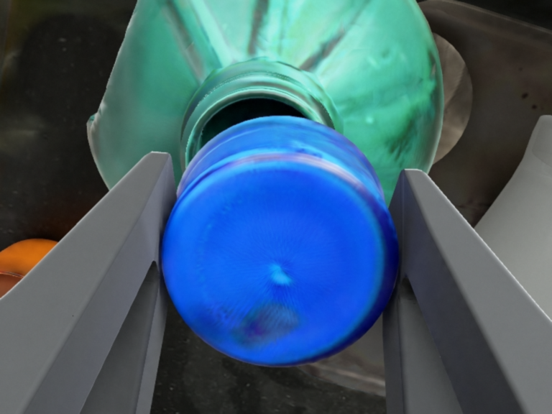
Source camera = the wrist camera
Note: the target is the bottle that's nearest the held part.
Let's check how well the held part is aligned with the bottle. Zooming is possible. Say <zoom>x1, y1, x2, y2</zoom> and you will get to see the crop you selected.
<zoom>50, 0, 390, 340</zoom>
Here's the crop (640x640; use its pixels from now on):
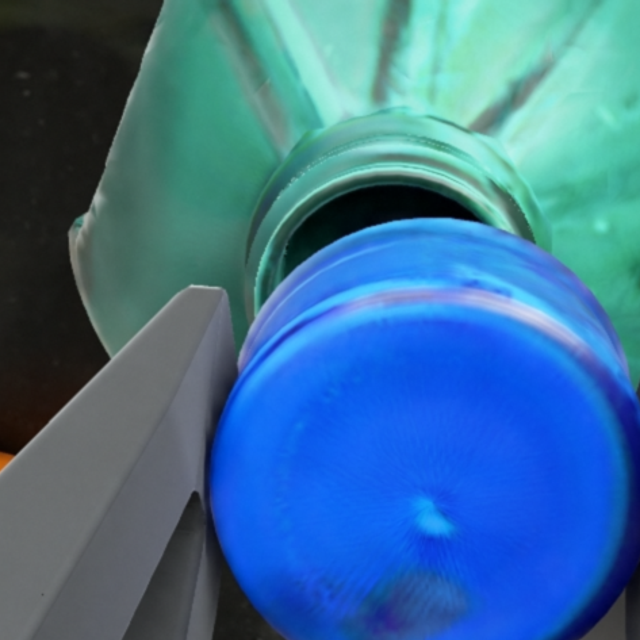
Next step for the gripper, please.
Move the held part 3.9 mm to the left and 6.4 mm toward the viewer. Then slide it straight on.
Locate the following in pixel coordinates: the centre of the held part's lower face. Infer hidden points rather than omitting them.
[432, 410]
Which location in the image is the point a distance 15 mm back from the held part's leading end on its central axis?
[432, 476]
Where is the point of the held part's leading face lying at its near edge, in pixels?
[440, 215]
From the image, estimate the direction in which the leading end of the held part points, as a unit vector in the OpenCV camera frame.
[0.00, -0.31, 0.95]
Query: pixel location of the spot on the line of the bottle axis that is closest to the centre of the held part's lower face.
[389, 339]
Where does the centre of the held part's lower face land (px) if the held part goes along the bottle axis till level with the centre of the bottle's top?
[431, 375]
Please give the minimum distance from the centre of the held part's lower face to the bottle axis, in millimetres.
7.5
